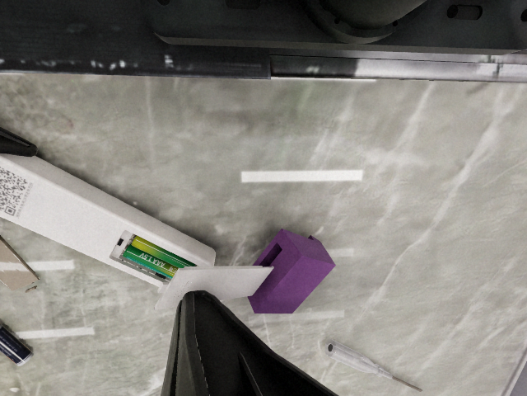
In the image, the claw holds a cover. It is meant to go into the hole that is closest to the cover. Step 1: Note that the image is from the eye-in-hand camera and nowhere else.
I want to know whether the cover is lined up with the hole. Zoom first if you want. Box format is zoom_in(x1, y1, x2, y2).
zoom_in(100, 186, 310, 396)
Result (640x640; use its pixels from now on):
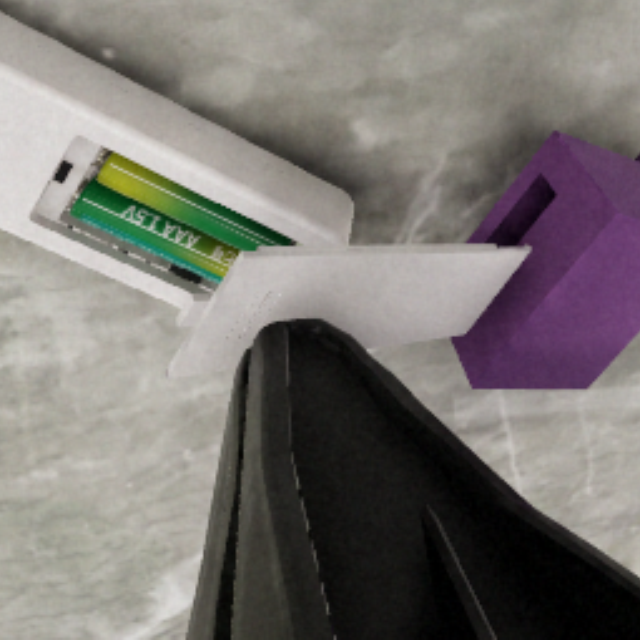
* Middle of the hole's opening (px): (509, 232)
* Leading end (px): (499, 289)
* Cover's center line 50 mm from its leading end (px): (276, 308)
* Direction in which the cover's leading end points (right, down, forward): [0.65, 0.21, 0.73]
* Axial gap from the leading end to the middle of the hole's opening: 2.7 mm
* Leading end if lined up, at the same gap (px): (500, 230)
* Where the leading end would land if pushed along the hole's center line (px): (508, 291)

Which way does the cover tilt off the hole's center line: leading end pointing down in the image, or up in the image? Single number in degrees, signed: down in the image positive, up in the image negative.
-7

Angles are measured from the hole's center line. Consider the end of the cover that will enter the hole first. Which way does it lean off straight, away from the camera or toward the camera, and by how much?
Away from the camera, 5°

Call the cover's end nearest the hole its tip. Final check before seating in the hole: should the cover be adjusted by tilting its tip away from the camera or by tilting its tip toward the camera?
It should be adjusted by tilting its tip 5° toward the camera.

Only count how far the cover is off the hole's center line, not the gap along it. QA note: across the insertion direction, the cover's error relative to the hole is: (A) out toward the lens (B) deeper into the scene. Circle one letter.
A

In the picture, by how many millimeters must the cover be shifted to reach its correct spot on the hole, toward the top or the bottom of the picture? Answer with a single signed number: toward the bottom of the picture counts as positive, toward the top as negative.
-11.3 mm
